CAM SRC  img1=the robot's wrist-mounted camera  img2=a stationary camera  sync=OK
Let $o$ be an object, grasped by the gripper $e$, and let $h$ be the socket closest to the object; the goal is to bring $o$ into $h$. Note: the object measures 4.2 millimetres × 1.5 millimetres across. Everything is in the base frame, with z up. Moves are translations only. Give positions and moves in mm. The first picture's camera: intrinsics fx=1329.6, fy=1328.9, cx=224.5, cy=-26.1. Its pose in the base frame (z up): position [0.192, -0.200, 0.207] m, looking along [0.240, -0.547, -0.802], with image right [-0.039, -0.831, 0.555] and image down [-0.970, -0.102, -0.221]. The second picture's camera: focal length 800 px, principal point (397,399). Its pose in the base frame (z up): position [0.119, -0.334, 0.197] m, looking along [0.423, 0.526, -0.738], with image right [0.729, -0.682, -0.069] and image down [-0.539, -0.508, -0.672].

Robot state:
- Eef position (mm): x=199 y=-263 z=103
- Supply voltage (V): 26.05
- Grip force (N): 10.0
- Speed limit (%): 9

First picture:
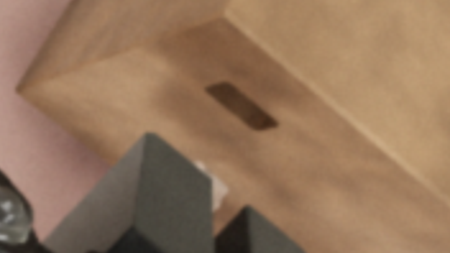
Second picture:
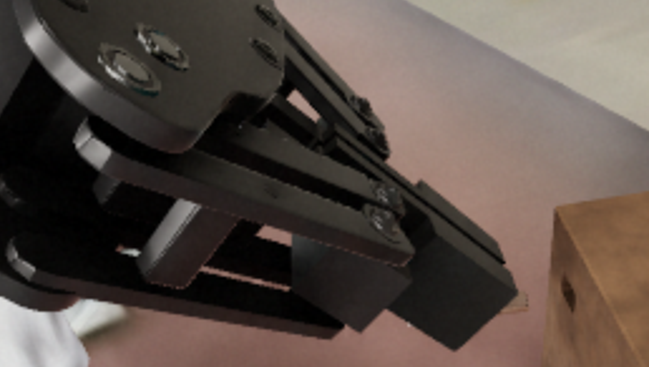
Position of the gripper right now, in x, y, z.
x=199 y=-263 z=103

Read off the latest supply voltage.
26.05 V

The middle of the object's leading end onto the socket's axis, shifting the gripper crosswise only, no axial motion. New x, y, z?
x=199 y=-263 z=103
